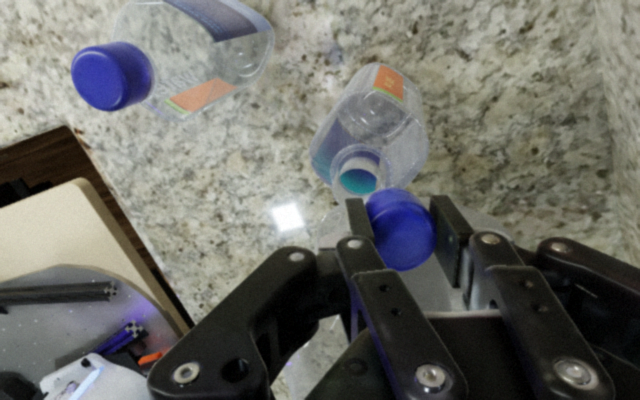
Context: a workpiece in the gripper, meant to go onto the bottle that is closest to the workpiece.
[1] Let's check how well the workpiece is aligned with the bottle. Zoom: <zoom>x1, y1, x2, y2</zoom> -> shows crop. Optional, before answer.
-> <zoom>320, 130, 540, 350</zoom>
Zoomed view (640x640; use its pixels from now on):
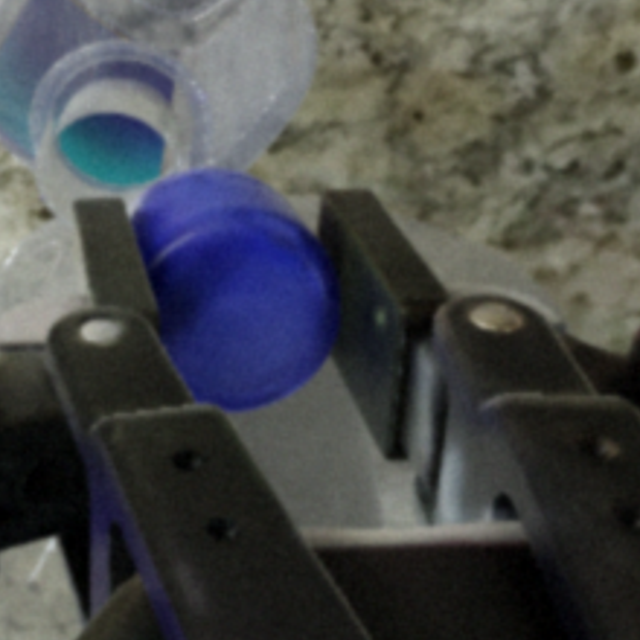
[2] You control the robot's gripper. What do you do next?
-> Tilt the workpiece's back end 10.3 degrees left and 12.1 degrees to the far side, pivoting on its leading end. Shift the workpiece 17.1 mm left and 5.8 mm to the near side. Then push it straight on.
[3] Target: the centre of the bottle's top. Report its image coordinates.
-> (110, 173)
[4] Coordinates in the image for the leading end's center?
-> (206, 263)
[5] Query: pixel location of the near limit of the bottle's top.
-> (119, 101)
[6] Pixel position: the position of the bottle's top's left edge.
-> (33, 162)
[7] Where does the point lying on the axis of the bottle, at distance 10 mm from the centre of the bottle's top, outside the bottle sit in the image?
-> (103, 200)
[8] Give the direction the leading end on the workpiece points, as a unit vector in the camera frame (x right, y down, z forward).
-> [-0.01, -0.27, 0.96]
